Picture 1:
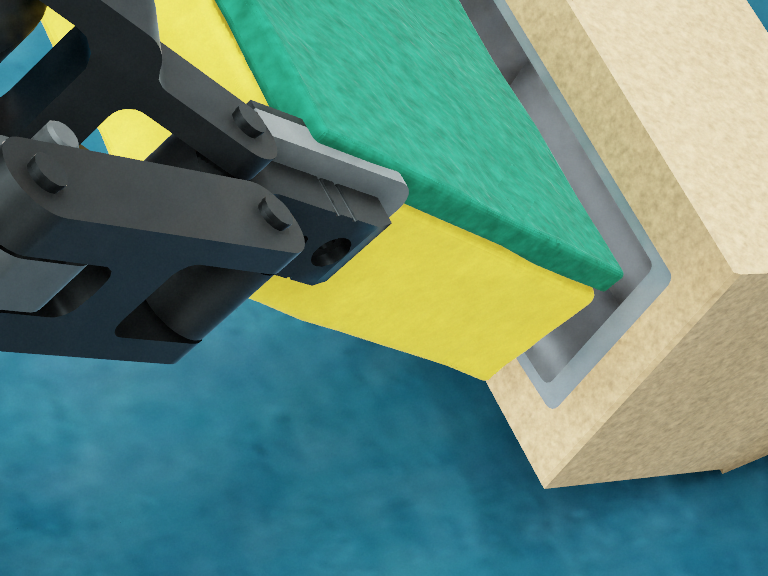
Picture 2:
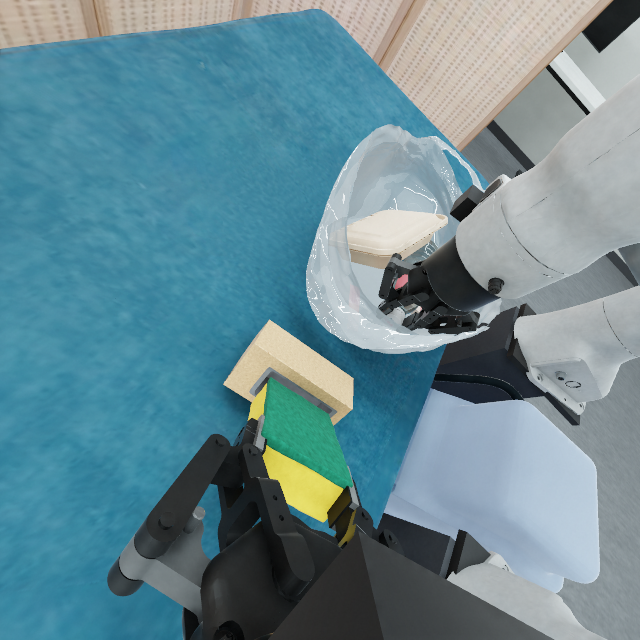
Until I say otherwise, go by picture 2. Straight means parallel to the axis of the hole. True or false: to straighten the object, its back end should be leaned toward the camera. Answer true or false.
false

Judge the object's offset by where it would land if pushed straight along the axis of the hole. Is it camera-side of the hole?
No.

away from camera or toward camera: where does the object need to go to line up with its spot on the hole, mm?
toward camera, 1.6 mm

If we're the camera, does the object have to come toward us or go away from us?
toward us

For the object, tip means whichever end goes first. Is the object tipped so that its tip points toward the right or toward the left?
Its tip points toward the left.
